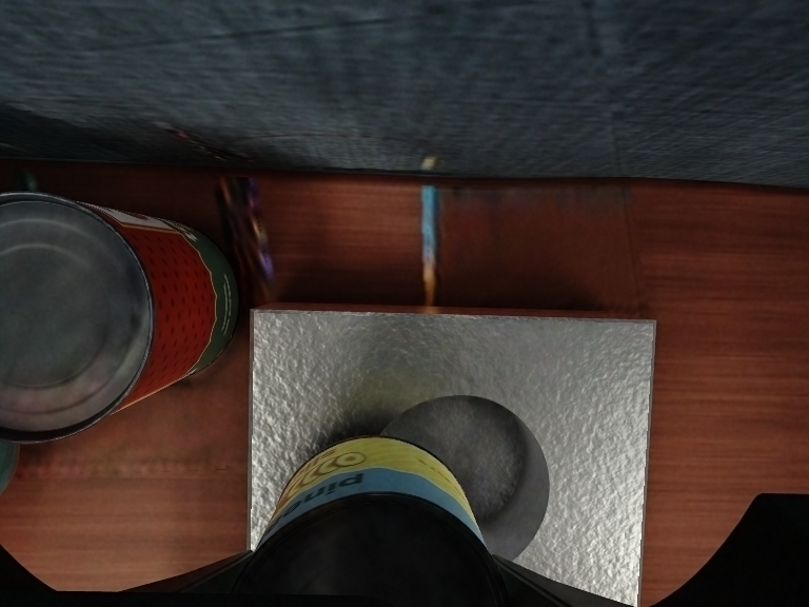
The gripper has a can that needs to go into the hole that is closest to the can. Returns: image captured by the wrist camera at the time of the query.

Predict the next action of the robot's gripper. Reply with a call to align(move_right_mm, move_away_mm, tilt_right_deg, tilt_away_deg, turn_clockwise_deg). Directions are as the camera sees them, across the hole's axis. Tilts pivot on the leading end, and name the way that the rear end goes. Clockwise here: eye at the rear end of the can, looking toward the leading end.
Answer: align(29.1, -4.7, 1, 3, 0)
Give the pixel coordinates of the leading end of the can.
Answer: [374, 535]
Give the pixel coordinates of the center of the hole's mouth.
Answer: [455, 488]
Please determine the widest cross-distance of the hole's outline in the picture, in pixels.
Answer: 190
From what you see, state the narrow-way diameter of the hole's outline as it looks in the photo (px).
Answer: 183
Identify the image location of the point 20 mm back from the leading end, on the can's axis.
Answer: [372, 566]
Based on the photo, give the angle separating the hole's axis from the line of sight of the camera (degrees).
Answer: 24
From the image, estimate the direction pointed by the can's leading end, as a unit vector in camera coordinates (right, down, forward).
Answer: [-0.03, -0.01, 1.00]
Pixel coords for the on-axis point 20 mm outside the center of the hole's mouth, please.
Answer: [465, 514]
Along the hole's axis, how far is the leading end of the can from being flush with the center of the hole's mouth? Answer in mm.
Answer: 13.6 mm
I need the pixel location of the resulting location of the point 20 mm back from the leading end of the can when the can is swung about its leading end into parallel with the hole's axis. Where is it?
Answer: [373, 570]
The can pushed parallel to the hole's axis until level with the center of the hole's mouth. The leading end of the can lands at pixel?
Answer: [374, 516]
